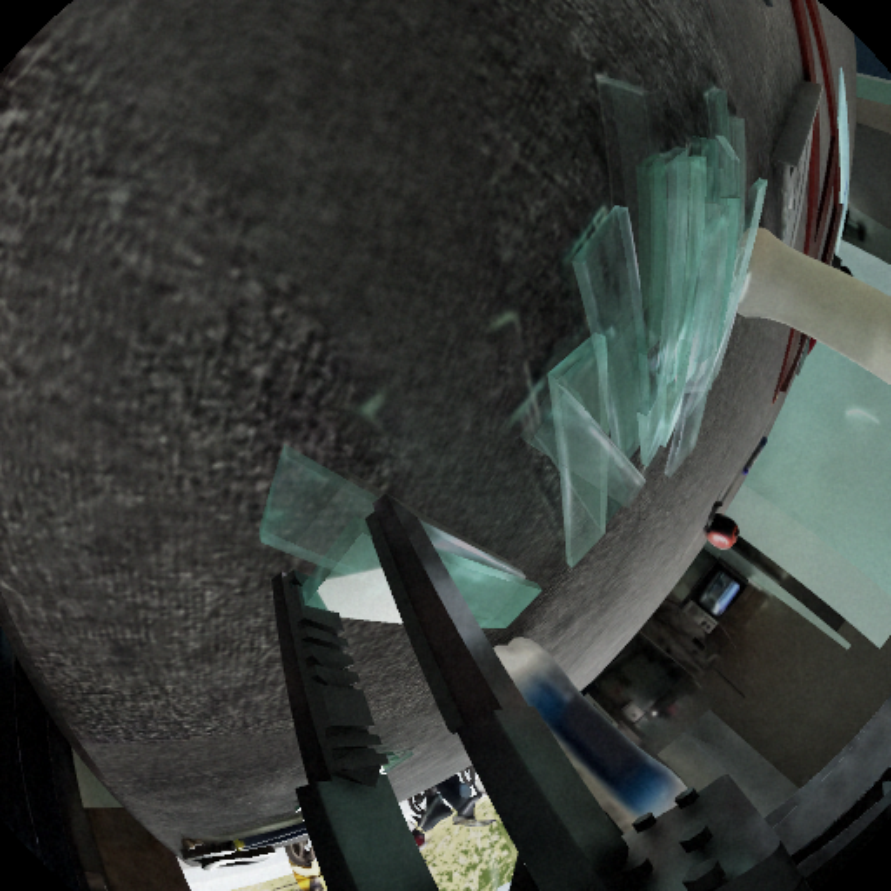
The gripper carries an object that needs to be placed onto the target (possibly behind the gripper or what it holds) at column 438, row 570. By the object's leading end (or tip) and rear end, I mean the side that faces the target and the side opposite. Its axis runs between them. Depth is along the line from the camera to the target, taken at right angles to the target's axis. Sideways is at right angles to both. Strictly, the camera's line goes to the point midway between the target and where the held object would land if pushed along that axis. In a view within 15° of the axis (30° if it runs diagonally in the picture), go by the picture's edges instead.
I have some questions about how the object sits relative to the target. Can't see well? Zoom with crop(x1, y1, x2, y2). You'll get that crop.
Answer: crop(130, 290, 620, 780)
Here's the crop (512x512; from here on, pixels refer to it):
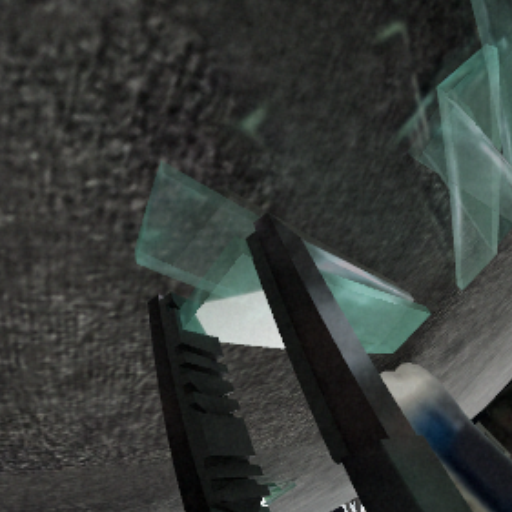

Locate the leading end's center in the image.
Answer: [343, 316]

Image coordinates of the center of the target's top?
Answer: [322, 292]

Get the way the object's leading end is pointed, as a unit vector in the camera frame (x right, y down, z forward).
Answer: [-0.58, -0.53, 0.62]

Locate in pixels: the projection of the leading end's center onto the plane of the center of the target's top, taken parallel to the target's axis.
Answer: [323, 292]

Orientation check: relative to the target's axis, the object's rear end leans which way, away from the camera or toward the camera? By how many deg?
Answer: Away, 4°

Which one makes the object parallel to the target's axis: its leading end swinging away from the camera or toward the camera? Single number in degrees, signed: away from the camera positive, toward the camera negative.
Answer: +4

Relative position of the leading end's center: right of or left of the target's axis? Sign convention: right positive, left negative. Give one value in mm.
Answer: +0.2
